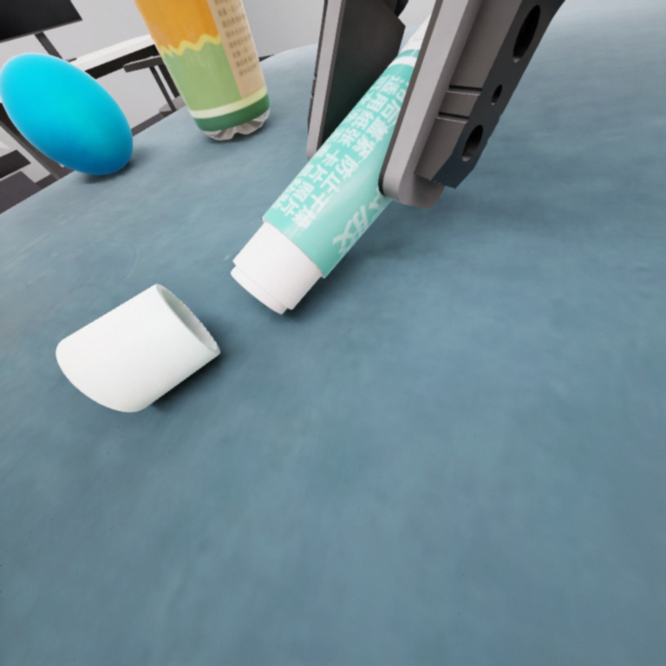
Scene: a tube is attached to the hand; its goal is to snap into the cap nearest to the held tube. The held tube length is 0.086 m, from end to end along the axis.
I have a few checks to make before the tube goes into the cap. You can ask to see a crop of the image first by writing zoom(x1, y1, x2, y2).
zoom(80, 80, 440, 440)
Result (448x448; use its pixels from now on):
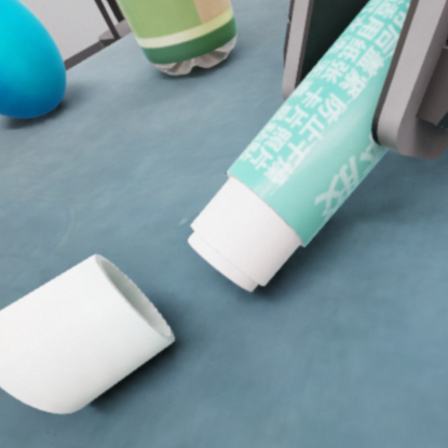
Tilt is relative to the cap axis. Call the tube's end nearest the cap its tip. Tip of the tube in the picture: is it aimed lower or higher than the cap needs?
lower
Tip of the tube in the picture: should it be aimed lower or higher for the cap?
higher
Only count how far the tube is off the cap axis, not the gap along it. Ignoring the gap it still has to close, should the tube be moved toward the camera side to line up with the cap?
No
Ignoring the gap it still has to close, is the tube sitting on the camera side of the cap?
Yes
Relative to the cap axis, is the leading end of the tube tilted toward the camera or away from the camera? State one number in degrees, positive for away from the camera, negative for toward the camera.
12
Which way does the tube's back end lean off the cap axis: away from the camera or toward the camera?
toward
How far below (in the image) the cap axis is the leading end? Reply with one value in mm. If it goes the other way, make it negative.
4
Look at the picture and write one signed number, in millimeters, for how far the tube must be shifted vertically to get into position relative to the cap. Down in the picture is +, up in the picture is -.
-4 mm
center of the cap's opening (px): (138,299)
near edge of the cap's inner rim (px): (130,303)
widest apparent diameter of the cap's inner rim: 102 px
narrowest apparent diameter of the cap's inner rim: 16 px
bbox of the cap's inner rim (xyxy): [100, 260, 170, 335]
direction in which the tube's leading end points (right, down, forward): [-0.66, 0.75, 0.04]
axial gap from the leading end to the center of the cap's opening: 19 mm
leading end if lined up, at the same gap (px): (208,253)
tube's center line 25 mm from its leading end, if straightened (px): (301,212)
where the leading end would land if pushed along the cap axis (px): (149,316)
